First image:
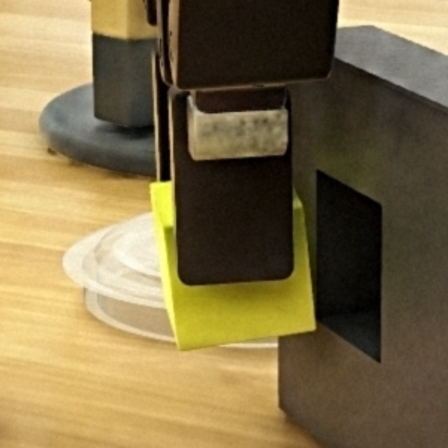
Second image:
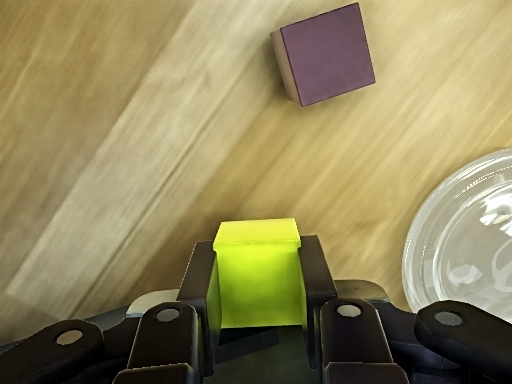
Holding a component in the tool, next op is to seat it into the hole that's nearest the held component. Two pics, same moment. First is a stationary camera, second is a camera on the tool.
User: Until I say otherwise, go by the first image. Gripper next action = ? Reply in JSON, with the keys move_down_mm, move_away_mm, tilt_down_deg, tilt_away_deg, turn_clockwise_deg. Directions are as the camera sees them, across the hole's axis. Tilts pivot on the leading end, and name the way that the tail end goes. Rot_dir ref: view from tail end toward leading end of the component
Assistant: {"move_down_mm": 4.6, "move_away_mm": -11.6, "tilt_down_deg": -2, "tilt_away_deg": -16, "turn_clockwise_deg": -5}

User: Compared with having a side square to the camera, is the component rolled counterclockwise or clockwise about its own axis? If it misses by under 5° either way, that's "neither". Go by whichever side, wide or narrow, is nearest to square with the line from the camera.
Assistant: Clockwise
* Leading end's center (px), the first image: (299, 245)
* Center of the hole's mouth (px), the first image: (347, 264)
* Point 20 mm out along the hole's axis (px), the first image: (249, 275)
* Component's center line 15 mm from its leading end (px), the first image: (222, 257)
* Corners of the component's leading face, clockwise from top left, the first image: (282, 162), (303, 206), (316, 331), (295, 282)
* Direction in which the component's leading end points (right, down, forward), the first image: [0.99, -0.15, 0.07]
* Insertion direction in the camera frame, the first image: [0.94, -0.10, 0.34]
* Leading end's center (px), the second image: (261, 307)
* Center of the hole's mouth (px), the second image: (230, 328)
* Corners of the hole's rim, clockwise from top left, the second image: (189, 316), (268, 291), (279, 343), (183, 374)
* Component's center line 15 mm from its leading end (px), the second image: (259, 264)
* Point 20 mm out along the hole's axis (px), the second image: (210, 278)
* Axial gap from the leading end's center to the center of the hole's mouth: 4.6 mm
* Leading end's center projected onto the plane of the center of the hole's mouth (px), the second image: (266, 319)
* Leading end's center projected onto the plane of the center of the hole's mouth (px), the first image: (321, 242)
